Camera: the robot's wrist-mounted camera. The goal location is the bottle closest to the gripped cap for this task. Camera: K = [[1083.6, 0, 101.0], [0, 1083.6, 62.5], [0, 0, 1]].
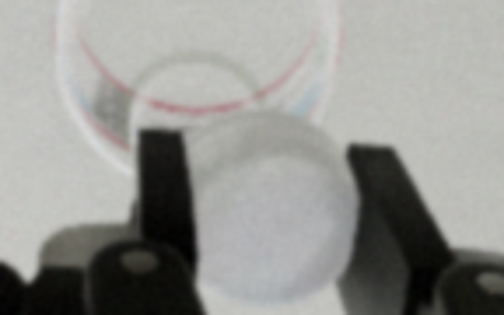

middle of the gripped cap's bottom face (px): (258, 193)
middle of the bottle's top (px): (194, 146)
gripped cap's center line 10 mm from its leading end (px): (266, 224)
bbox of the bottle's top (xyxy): [130, 87, 259, 204]
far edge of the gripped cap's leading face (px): (261, 274)
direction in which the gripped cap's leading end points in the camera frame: [0.03, -0.34, 0.94]
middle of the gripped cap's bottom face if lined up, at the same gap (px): (193, 207)
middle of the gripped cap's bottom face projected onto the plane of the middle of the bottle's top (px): (252, 133)
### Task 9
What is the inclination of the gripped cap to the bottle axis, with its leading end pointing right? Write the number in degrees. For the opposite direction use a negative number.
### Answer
-3
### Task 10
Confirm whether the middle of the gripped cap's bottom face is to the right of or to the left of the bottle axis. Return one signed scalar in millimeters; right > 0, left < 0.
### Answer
10.1
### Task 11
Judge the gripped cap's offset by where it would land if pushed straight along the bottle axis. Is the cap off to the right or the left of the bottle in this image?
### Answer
The right
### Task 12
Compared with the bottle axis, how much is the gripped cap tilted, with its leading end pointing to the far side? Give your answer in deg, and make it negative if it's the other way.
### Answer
1
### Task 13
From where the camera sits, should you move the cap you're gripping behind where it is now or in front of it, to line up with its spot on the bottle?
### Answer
Behind
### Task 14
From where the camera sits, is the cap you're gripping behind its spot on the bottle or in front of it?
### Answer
In front
